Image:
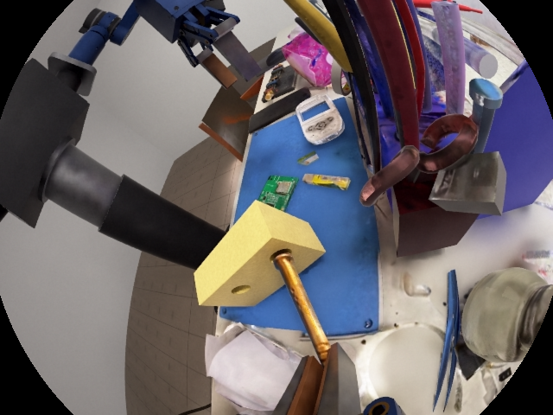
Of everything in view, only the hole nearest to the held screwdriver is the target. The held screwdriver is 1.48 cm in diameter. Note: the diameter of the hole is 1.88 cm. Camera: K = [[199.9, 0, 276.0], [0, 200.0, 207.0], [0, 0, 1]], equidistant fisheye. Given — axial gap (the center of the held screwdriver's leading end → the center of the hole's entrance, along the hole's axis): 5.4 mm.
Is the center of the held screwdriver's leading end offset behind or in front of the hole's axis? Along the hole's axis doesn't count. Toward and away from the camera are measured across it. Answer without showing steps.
in front
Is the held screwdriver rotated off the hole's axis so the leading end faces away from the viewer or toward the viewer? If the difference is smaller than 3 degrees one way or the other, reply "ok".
ok
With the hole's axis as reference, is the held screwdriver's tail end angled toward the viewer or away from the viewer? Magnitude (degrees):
2 degrees toward
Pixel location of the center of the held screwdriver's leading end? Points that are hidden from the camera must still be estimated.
(282, 257)
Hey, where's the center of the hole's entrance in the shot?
(280, 256)
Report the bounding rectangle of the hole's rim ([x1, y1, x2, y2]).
[269, 248, 292, 262]
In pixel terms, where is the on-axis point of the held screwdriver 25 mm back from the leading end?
(294, 286)
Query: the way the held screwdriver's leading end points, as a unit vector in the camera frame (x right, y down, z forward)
[-0.33, -0.65, 0.68]
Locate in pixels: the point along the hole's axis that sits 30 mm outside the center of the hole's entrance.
(295, 289)
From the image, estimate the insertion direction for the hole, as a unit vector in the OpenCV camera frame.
[-0.34, -0.67, 0.66]
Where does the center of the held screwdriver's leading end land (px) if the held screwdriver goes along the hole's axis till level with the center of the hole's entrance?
(279, 251)
